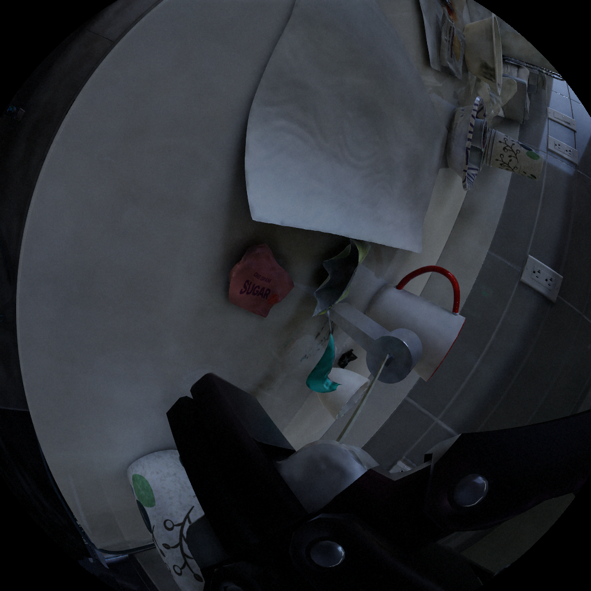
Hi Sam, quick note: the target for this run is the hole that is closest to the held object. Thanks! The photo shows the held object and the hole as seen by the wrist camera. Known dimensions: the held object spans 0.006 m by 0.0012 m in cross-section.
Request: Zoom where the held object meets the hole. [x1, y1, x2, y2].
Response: [340, 310, 440, 410]
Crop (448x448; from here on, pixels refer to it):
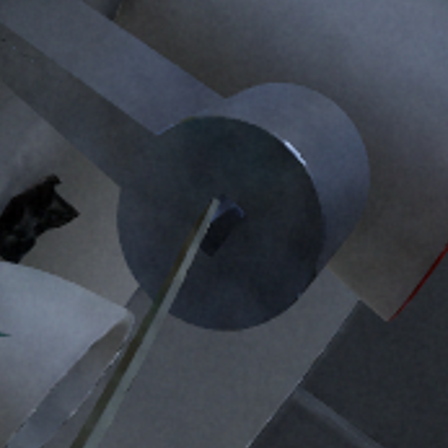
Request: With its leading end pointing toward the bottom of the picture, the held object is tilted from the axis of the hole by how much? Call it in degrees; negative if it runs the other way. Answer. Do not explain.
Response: -1.0
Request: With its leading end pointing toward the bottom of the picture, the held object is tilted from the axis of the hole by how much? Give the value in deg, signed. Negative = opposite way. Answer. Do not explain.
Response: -1.0
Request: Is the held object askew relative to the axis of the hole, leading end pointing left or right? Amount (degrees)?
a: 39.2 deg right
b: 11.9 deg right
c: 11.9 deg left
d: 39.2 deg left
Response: c
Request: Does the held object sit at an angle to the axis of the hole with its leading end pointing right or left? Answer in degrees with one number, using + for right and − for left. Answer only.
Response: -11.9
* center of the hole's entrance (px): (216, 225)
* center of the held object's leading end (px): (207, 210)
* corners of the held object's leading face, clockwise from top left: (215, 194), (221, 199), (200, 226), (194, 222)
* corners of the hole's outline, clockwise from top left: (221, 192), (245, 212), (211, 258), (188, 239)
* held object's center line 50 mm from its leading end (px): (150, 325)
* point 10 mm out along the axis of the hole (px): (195, 241)
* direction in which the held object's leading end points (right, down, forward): [0.48, -0.03, 0.87]
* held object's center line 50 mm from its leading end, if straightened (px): (69, 305)
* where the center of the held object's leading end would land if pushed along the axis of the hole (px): (211, 208)
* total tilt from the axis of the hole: 11.9 deg
